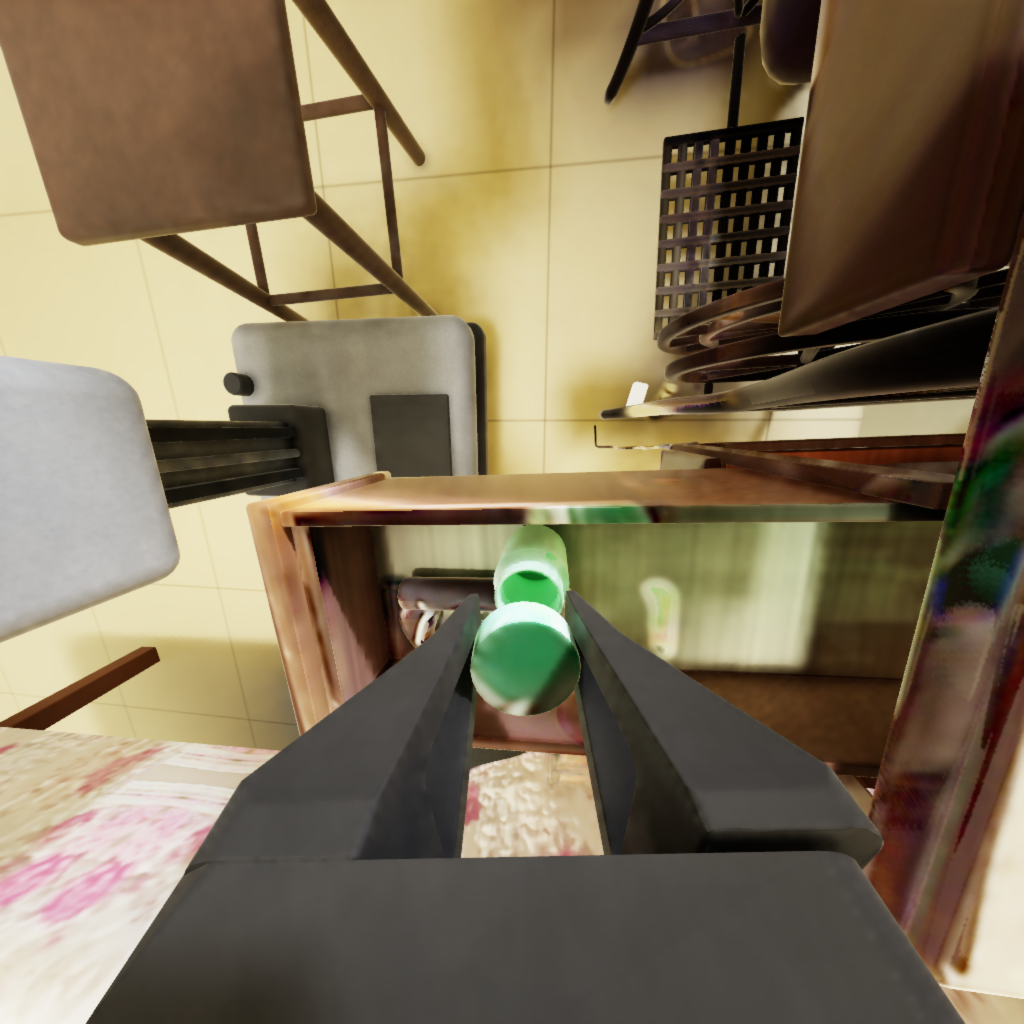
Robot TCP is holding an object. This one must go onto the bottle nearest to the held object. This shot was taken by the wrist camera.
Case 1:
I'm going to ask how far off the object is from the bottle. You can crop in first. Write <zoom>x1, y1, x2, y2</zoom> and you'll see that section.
<zoom>410, 530, 630, 750</zoom>
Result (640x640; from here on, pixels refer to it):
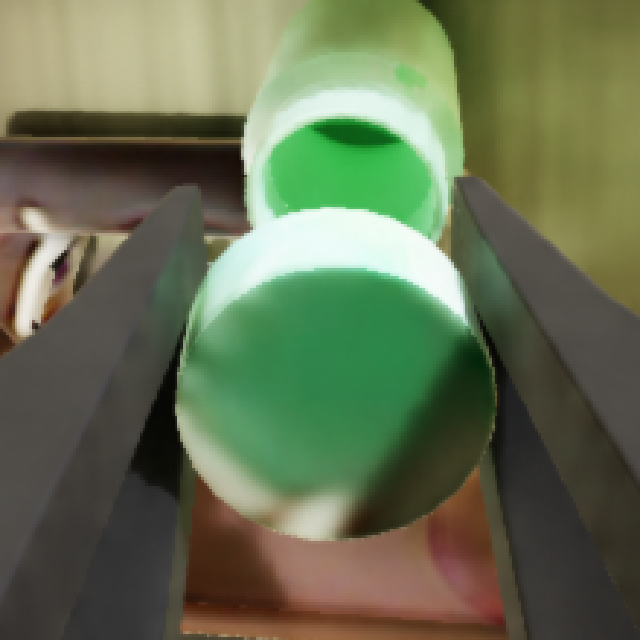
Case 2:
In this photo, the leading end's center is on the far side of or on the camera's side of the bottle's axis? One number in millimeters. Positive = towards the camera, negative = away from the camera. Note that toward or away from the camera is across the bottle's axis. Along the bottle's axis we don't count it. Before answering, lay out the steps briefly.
Leading end at x=332, y=336, bottle at x=344, y=203
Gap along the axis ≈ 21.4 mm
Pushed straight on, it lands at x=346, y=227
Its miss has a component of 23.7 px away from the camera
Scale that way ≈ 7.31 px/mm
Offset = 23.7 / 7.31 = 3.2 mm
=> -3.2
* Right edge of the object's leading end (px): x=475, y=351
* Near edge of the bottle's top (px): x=357, y=109
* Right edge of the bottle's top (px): x=447, y=219
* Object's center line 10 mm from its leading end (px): x=336, y=403
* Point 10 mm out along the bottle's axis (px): x=338, y=247
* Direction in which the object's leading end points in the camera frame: [0.00, -0.23, 0.97]
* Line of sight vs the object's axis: 35°
